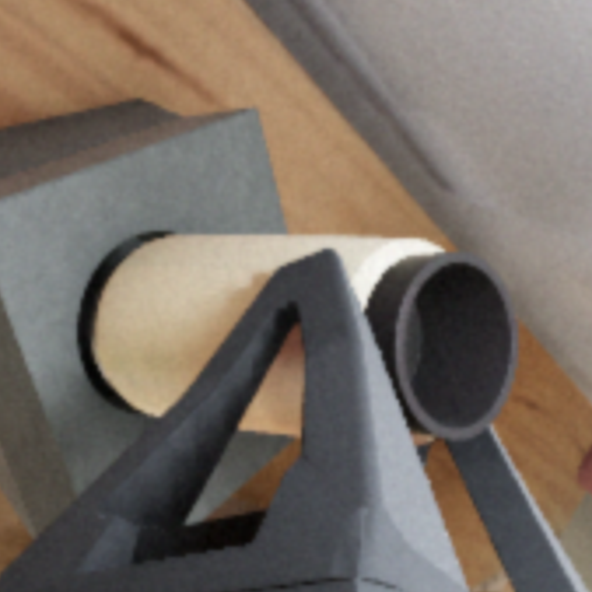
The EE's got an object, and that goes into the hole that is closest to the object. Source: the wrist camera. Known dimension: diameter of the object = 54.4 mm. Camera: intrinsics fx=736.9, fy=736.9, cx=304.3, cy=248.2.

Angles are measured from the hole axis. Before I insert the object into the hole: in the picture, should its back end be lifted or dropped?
Dropped
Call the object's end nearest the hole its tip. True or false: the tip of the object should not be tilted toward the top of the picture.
False
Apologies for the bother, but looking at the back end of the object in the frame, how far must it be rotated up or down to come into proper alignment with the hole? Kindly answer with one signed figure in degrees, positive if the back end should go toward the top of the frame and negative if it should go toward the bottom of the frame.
-2°
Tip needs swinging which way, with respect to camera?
Toward the camera.
